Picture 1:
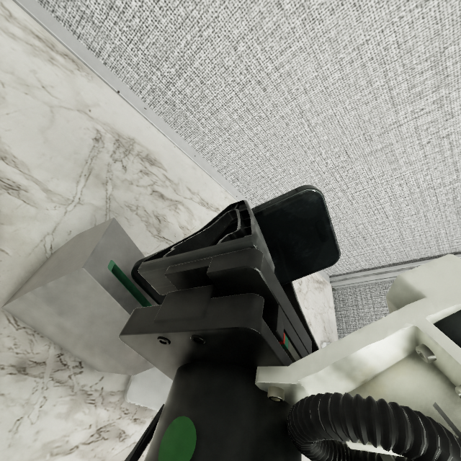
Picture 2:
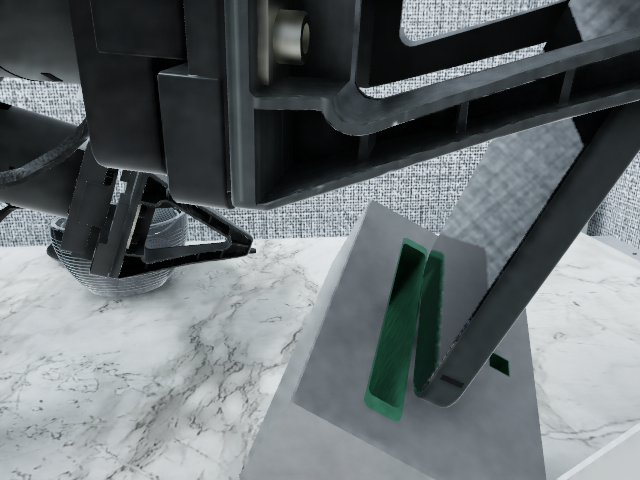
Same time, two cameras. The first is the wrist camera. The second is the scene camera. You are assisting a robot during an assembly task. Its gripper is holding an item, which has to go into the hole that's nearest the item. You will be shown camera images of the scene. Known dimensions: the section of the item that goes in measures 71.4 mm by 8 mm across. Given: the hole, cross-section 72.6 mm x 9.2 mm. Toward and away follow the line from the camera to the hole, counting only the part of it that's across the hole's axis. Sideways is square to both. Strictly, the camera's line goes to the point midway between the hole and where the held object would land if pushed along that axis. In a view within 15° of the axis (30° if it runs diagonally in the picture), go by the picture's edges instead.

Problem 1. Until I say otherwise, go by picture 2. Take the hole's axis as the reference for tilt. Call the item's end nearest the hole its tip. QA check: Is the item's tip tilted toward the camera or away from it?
The tip is tilted 2° toward the camera.
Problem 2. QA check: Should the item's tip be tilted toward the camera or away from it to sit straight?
The tip should be tilted 2° away from the camera.
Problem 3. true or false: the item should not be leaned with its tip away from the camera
false
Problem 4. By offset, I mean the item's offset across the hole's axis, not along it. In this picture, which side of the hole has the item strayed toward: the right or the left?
It has strayed toward the right.
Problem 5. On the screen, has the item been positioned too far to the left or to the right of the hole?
It has been positioned too far to the right.
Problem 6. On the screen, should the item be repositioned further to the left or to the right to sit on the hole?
It should be repositioned further to the left.
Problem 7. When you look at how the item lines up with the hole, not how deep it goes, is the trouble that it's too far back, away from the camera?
No
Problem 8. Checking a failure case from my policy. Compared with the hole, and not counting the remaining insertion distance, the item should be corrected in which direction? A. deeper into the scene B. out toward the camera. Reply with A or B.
A
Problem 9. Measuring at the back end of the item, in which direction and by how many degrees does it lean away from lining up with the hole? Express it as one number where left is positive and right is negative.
+6°
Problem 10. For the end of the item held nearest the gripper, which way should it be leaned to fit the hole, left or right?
right
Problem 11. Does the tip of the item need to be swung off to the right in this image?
No.
